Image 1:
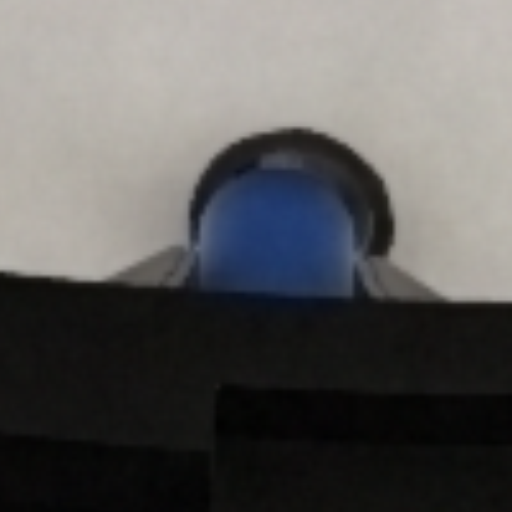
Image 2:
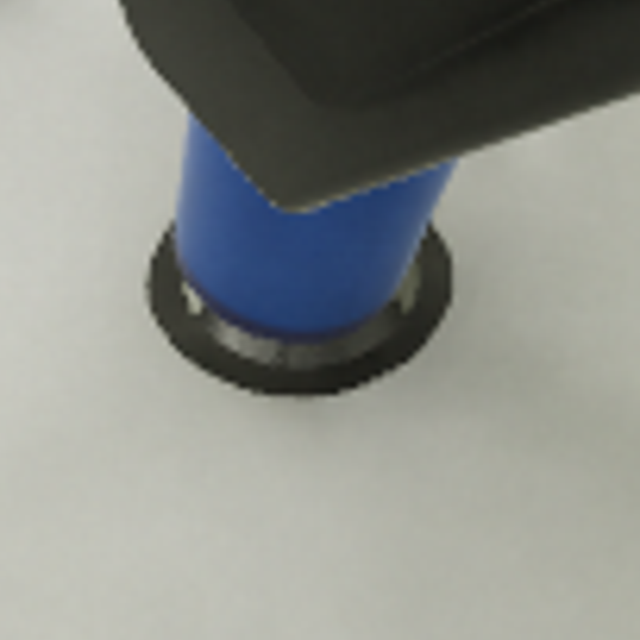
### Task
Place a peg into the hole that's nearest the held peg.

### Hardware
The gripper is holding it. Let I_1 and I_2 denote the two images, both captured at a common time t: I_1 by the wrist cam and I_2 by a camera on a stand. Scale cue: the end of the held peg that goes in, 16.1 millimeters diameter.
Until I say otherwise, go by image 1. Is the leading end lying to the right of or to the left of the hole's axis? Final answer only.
Left
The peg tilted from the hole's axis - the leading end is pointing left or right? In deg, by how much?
1° right
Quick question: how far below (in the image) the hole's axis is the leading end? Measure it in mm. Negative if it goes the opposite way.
0
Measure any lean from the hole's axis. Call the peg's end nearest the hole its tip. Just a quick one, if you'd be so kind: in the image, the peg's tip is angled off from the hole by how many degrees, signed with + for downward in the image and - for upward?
-12°
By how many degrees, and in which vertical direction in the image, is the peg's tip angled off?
12° up
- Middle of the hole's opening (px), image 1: (292, 226)
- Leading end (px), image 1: (276, 234)
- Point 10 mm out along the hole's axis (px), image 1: (292, 241)
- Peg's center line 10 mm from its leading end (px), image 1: (274, 270)
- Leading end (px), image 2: (289, 243)
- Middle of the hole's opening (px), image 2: (301, 270)
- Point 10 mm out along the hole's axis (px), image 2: (300, 174)
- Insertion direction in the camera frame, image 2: [0.03, 0.54, 0.84]
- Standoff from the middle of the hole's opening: 5 mm
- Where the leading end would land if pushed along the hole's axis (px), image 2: (290, 286)
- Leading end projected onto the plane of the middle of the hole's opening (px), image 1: (277, 227)
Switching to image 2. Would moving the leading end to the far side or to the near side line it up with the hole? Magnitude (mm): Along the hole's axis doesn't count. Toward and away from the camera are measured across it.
1 mm to the far side
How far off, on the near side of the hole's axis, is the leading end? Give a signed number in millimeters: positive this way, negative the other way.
1
